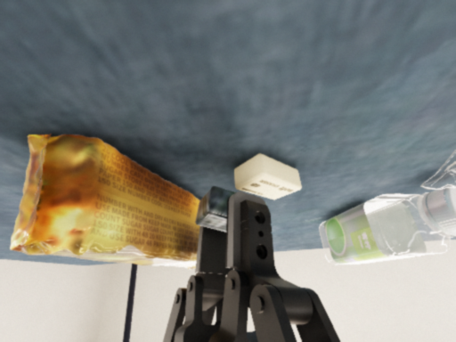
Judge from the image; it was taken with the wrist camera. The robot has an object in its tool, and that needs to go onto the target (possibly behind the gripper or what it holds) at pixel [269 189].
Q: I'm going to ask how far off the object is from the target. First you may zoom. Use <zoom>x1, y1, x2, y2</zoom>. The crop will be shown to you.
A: <zoom>90, 40, 370, 320</zoom>
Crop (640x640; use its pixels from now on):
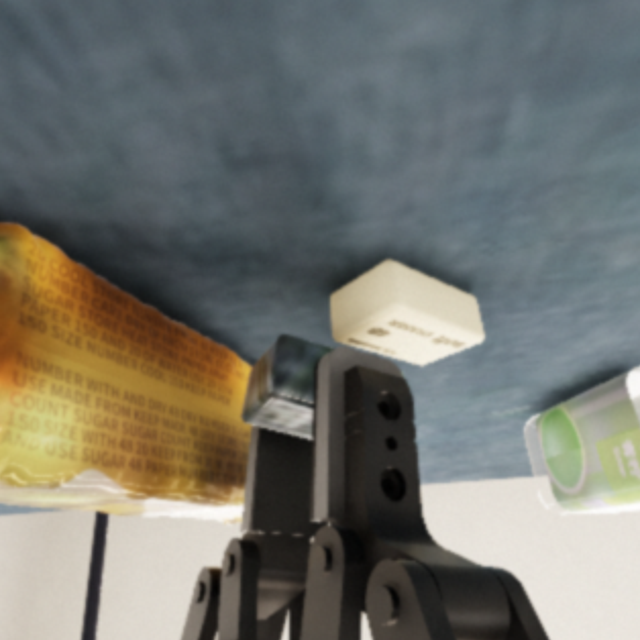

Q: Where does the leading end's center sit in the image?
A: (324, 367)

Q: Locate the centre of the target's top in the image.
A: (410, 342)

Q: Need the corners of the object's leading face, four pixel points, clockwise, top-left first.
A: (281, 328), (406, 367), (358, 398), (249, 368)

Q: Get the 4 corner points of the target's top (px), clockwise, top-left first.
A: (330, 342), (395, 308), (487, 342), (421, 367)

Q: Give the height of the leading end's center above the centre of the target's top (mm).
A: 8.3 mm

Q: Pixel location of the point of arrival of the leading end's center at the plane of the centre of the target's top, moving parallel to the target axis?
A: (323, 340)

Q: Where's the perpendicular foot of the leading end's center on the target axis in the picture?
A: (414, 369)

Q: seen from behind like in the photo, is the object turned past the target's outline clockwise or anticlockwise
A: anticlockwise

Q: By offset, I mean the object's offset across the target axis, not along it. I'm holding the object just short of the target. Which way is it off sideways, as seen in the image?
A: Left.

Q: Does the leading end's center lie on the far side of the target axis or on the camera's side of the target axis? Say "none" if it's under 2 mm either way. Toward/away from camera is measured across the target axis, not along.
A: camera's side

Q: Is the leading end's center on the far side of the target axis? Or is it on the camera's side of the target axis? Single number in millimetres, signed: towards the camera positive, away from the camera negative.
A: 7.5

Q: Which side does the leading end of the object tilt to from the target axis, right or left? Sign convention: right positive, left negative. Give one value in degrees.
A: 8

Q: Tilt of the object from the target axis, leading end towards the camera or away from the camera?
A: away
